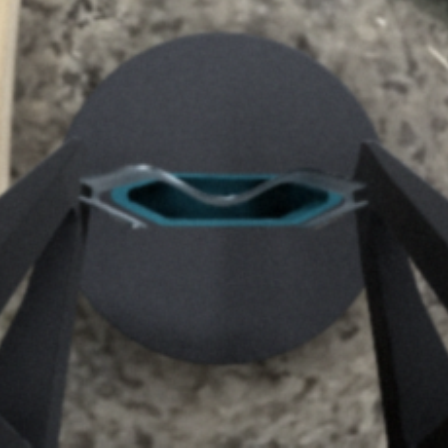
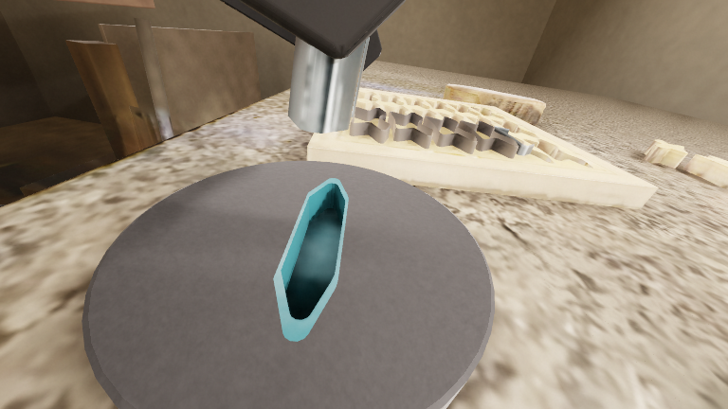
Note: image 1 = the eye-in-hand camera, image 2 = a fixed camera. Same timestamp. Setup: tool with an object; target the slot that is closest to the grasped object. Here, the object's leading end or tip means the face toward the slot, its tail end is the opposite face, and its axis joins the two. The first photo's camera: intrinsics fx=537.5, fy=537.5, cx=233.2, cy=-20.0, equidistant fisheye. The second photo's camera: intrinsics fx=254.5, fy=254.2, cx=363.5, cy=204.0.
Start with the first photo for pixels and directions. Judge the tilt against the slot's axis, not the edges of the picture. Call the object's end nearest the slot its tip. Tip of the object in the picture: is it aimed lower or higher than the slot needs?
lower
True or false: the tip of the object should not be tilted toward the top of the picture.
False
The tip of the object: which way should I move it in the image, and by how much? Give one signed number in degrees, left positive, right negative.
9°
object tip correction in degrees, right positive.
-9
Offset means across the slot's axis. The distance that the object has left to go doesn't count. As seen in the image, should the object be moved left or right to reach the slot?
Right
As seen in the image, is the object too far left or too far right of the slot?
Too far left
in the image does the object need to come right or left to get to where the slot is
right
